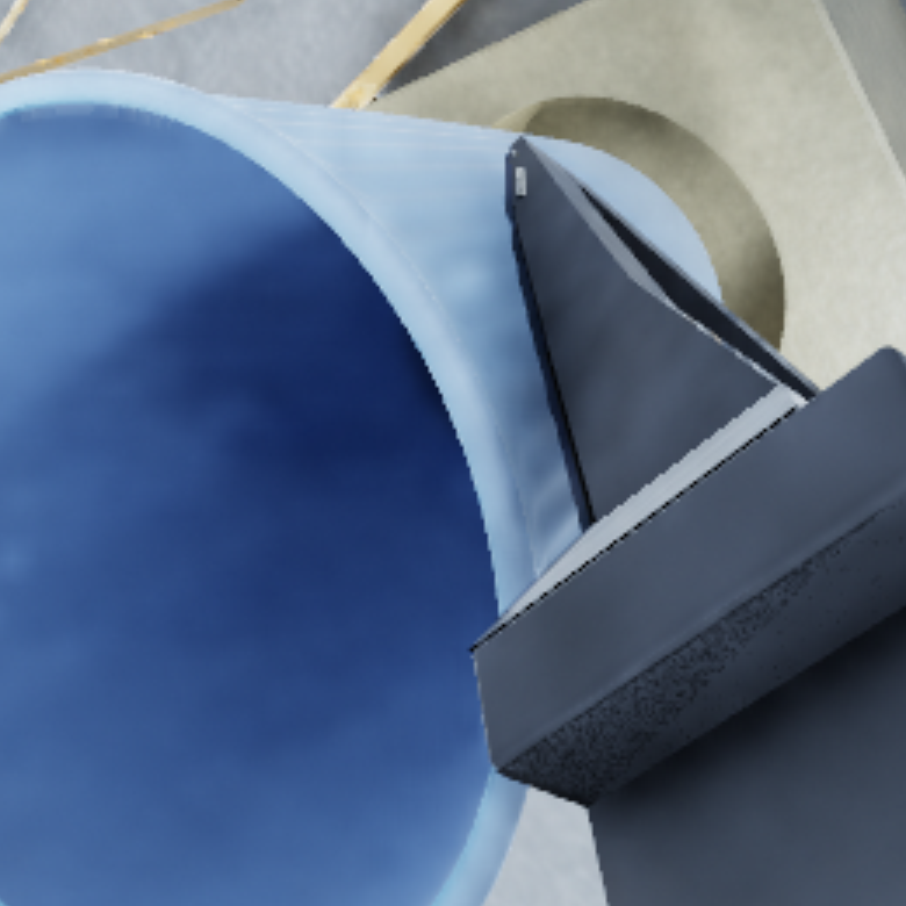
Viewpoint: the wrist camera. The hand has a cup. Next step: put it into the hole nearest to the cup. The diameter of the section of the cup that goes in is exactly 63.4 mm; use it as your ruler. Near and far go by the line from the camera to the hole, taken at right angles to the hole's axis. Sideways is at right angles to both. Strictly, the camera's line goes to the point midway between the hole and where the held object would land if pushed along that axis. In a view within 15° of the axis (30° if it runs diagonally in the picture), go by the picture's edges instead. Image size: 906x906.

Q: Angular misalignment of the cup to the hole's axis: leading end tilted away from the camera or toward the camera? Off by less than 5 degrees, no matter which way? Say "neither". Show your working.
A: If it were straight, the cup would be seen about 34° from end-on
It's seen about 25° from end-on
Its rear end leans 34 - 25 = 9° toward the camera, so its leading end points away from the camera
Answer: Away
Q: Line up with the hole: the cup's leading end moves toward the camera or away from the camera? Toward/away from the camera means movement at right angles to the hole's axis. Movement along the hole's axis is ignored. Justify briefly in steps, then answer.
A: Leading end at (551, 313), hole at (598, 275)
Gap along the axis ≈ 21.2 mm
Pushed straight in, it lands at (603, 269)
Its miss has a component of 7.4 px toward the camera
Scale that way ≈ 4.88 px/mm
Offset = 7.4 / 4.88 = 1.5 mm
Answer: Away
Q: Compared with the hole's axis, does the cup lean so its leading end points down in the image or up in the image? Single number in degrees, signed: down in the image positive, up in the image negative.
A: +5
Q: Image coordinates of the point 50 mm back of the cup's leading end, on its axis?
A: (401, 389)
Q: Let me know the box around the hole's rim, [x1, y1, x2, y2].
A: [439, 97, 784, 448]
